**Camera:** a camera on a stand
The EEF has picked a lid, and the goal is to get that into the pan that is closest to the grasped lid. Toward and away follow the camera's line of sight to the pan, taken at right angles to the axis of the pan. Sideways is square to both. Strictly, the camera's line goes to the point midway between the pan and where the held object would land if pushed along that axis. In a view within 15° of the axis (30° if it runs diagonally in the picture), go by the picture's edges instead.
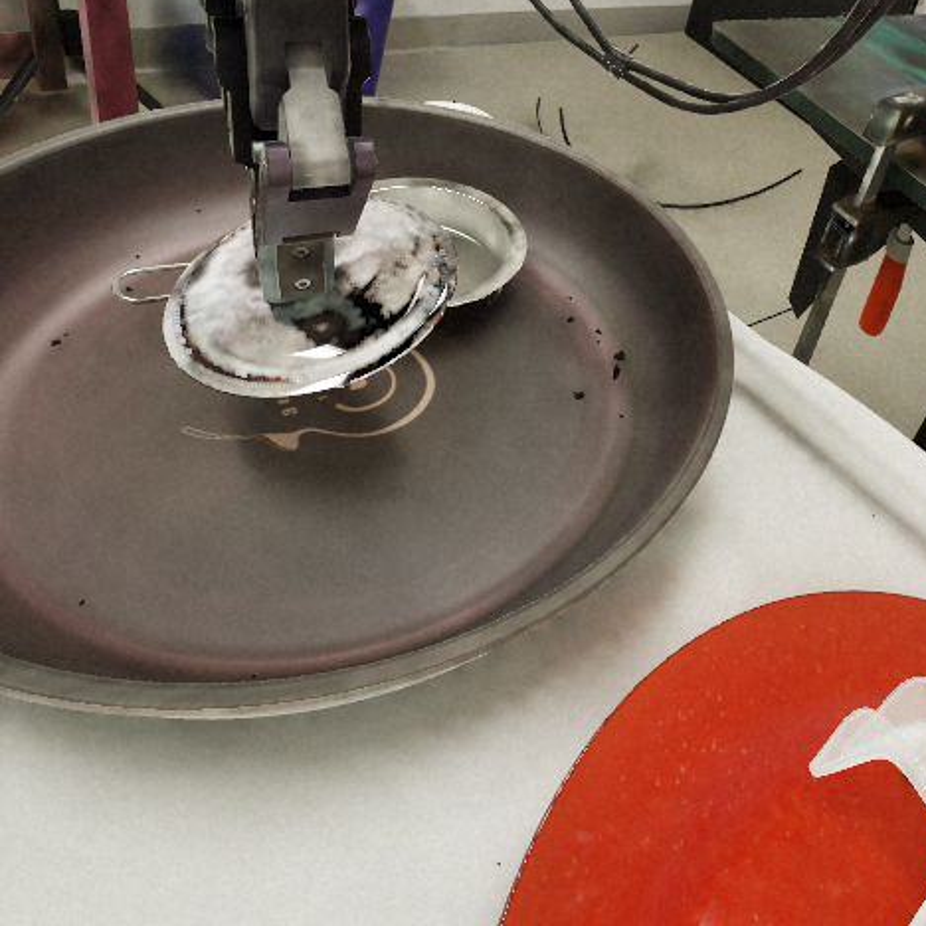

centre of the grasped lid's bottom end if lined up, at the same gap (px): x=360, y=260

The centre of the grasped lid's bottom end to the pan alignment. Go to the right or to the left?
right

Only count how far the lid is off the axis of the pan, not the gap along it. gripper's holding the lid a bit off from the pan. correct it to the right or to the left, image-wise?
to the right

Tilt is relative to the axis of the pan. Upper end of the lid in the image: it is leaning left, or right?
left

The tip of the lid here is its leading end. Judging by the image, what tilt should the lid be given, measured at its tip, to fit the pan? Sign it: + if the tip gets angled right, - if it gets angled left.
-13°

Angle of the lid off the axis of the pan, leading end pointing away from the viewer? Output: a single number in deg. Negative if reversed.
6
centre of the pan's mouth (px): x=359, y=287

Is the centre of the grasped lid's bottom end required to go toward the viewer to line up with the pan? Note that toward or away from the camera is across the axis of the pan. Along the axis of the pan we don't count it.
no

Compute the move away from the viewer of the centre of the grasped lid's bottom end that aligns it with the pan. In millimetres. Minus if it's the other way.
14.4
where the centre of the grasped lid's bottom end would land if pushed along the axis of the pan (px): x=318, y=313
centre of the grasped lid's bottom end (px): x=319, y=286
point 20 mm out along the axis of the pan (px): x=361, y=248
